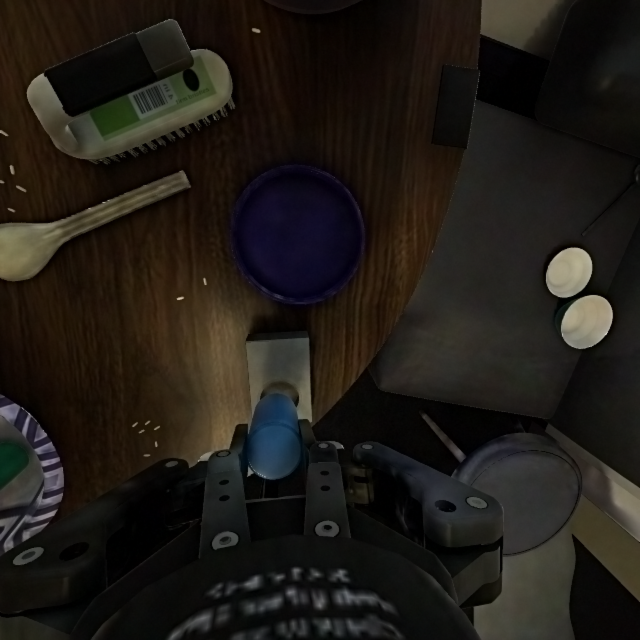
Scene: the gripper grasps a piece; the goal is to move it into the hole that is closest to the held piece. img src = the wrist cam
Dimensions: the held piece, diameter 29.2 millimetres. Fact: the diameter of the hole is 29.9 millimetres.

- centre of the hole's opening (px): (279, 399)
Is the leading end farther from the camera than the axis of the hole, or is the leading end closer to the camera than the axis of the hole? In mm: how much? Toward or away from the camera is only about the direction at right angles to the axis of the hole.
2.3 mm closer
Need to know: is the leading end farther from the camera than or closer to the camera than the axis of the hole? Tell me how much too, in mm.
2.3 mm closer
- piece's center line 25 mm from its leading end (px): (275, 426)
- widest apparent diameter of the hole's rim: 39 px
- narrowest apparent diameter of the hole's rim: 35 px
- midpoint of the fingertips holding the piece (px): (274, 438)
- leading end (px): (275, 413)
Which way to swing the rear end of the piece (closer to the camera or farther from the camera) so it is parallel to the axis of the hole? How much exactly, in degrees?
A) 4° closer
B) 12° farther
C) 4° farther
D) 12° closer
B
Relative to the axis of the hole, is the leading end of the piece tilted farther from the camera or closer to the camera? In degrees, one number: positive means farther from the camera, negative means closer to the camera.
12
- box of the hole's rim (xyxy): [260, 381, 299, 416]
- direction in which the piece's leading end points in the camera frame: [-0.13, -0.02, 0.99]
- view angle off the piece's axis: 18°
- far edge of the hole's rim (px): (279, 416)
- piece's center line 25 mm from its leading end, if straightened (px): (274, 435)
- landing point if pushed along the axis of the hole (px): (276, 396)
